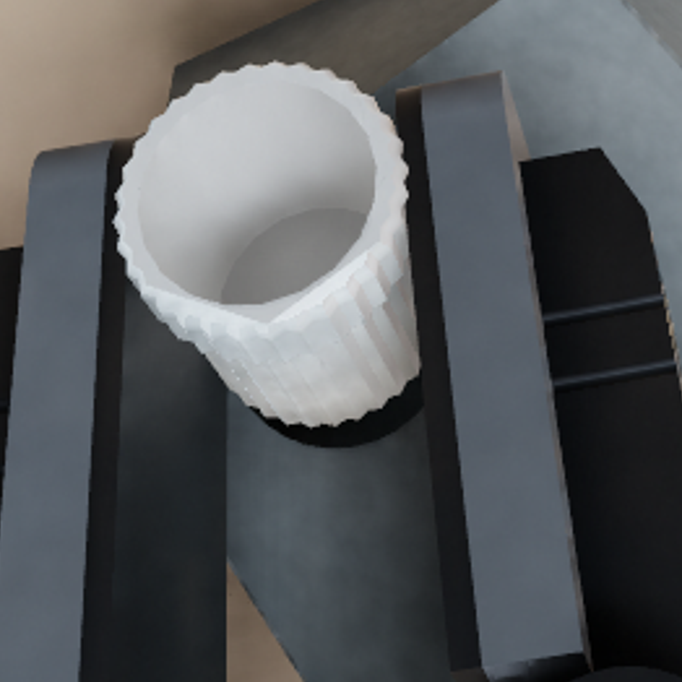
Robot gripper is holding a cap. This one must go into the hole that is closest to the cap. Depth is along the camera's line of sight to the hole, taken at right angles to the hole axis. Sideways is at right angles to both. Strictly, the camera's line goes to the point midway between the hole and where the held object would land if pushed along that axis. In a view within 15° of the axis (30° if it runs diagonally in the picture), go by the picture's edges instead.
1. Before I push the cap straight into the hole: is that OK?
No. Tilt the cap's back end 7 deg toward the camera, pivoting on its leading end. Shift the cap 4.6 mm away from the camera. Then guide it straight in.

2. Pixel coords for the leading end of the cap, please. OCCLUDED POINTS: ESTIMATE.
(327,314)

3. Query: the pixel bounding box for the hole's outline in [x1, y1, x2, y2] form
[224, 215, 454, 448]

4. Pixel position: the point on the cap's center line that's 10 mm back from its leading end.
(290,247)

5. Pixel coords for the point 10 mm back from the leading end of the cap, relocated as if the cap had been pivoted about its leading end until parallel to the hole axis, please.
(296,263)

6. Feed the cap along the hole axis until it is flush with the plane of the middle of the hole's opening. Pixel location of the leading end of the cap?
(367,381)
